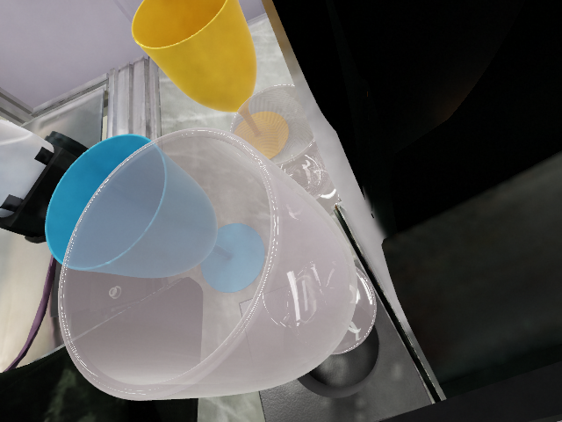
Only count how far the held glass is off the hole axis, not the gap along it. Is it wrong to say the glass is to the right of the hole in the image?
No
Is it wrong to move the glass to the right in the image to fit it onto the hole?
Yes
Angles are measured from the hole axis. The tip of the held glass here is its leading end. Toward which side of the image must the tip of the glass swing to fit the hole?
Left
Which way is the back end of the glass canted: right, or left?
It's canted left.
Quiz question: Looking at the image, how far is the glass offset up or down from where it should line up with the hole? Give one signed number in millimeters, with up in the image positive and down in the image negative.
+26.4 mm
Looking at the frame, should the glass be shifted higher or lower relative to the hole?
Lower
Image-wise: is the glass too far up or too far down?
Too far up
